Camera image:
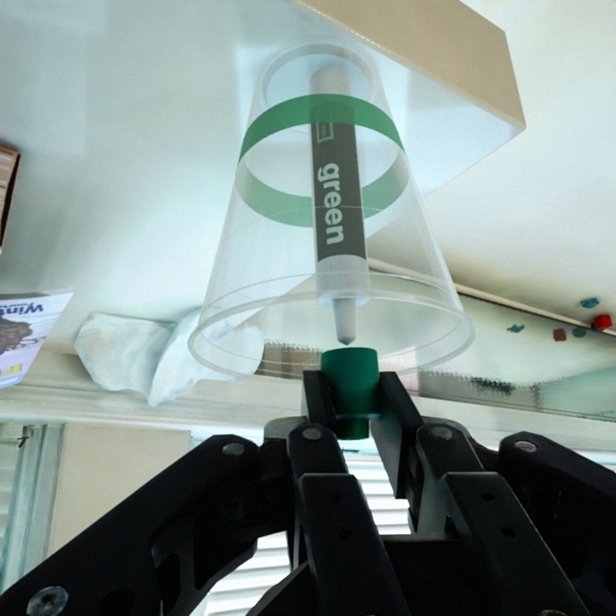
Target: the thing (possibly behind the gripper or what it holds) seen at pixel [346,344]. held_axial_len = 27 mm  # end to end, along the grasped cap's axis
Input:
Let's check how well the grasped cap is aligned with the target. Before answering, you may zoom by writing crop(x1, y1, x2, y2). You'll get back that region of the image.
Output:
crop(280, 320, 420, 460)
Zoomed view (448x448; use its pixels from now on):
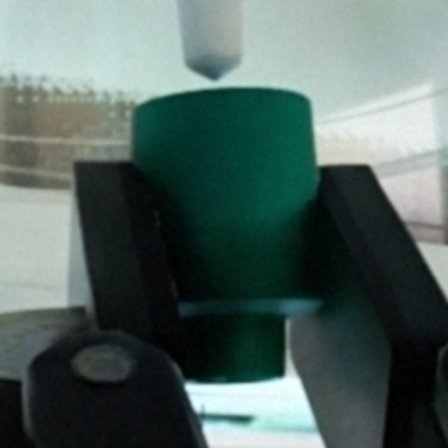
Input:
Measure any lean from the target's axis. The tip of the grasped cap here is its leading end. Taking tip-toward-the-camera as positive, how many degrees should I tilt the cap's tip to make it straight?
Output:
-3.9 degrees
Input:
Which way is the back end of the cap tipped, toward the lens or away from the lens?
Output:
Away from the lens
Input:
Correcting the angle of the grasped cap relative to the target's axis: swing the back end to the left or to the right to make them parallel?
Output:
Right
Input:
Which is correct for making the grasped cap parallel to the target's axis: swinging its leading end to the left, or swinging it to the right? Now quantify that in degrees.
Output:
1.5° left
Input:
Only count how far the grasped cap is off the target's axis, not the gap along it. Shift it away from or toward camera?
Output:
Toward
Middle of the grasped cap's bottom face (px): (219, 103)
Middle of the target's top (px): (214, 76)
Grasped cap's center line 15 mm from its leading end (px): (225, 253)
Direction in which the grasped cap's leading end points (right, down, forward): [-0.01, -0.95, 0.31]
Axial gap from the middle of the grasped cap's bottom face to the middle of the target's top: 2.3 mm
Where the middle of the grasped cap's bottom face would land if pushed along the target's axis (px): (218, 81)
